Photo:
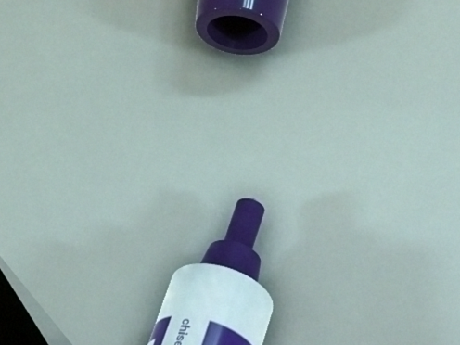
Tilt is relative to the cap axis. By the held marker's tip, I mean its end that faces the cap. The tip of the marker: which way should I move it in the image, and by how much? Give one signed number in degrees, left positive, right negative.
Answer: 8°

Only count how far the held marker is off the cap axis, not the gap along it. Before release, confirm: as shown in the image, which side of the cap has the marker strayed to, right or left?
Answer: Right

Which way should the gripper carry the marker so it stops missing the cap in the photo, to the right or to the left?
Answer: It should carry it to the left.

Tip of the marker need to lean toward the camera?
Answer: Yes

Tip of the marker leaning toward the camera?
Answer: No

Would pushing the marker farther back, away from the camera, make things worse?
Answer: Yes

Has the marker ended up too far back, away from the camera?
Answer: Yes

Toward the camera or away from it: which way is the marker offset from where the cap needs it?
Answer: Away
